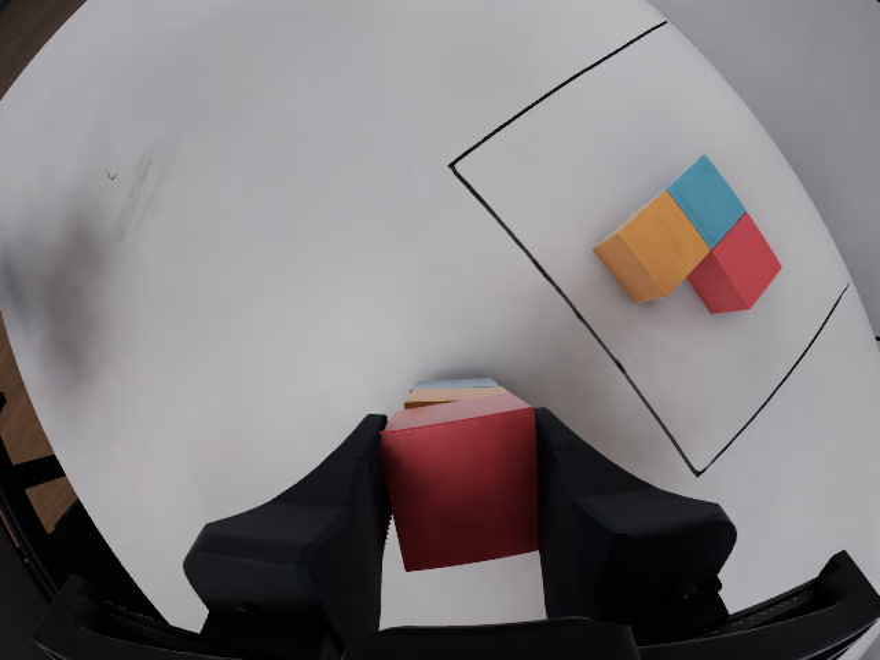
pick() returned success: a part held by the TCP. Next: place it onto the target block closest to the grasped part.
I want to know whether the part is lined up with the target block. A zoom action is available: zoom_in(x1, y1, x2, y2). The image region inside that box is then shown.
zoom_in(360, 360, 560, 560)
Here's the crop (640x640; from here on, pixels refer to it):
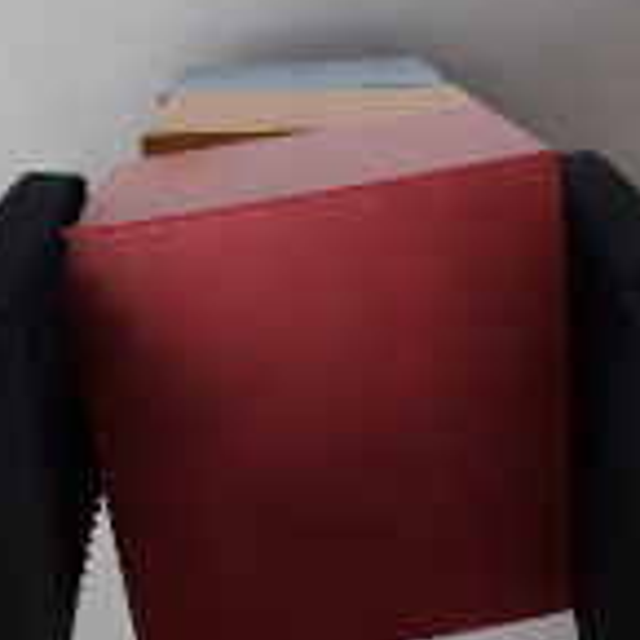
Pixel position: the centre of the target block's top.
x=327, y=305
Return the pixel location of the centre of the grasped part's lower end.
x=326, y=312
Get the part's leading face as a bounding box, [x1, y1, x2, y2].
[111, 100, 530, 506]
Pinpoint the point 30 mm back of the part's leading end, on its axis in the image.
x=339, y=399
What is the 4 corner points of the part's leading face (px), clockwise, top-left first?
x=111, y=162, x=479, y=100, x=530, y=447, x=177, y=506
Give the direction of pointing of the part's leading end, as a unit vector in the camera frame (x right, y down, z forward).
[0.01, 0.05, 1.00]
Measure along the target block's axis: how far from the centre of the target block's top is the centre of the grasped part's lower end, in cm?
0.29 cm
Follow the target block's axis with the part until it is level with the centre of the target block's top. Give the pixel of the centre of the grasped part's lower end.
x=325, y=305
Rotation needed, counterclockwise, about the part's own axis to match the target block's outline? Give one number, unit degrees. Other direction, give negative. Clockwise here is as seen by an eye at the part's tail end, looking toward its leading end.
-8
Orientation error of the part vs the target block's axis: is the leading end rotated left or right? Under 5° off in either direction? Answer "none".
none
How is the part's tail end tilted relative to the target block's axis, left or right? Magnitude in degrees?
0°
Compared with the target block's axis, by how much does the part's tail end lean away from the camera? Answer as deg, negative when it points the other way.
-1
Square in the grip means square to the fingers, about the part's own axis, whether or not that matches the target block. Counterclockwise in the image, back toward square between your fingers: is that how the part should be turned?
No
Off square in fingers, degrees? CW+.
-8°
